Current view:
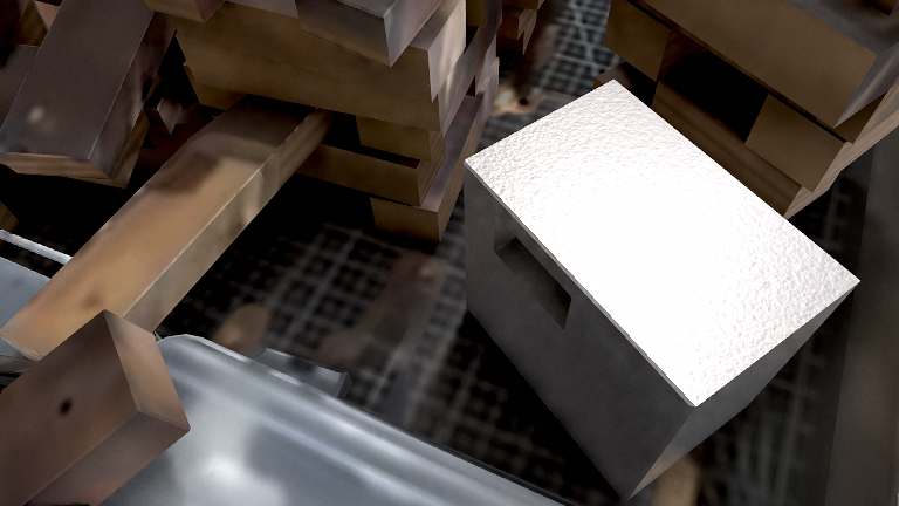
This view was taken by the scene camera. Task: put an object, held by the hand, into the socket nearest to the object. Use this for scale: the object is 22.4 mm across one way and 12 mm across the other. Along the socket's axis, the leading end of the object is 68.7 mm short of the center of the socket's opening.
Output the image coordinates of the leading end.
[147, 367]

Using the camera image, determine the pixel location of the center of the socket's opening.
[529, 272]

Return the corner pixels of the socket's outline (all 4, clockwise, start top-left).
[495, 213], [571, 297], [564, 330], [493, 250]

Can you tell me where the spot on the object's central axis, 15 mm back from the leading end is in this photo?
[74, 426]

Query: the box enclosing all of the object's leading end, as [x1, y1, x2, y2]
[104, 307, 193, 430]

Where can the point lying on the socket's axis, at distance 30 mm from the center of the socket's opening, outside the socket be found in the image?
[403, 350]

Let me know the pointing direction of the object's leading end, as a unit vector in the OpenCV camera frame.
[0.78, -0.63, 0.04]

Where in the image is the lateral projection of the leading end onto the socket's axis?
[213, 469]

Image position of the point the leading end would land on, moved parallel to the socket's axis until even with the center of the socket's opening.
[487, 177]

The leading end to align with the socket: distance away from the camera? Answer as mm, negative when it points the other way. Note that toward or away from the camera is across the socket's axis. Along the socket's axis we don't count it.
+6

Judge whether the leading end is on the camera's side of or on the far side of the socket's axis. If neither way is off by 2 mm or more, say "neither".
Camera's side

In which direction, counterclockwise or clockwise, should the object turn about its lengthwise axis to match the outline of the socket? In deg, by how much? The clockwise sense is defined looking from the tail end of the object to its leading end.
7° clockwise

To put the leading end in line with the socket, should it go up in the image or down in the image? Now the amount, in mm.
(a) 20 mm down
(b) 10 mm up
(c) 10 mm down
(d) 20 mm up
a

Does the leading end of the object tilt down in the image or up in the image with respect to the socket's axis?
Up

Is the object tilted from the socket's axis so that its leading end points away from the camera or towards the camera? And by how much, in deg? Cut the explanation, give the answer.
15° towards

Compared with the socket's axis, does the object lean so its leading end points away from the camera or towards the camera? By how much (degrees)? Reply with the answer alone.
15° towards

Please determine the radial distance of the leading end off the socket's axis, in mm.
21
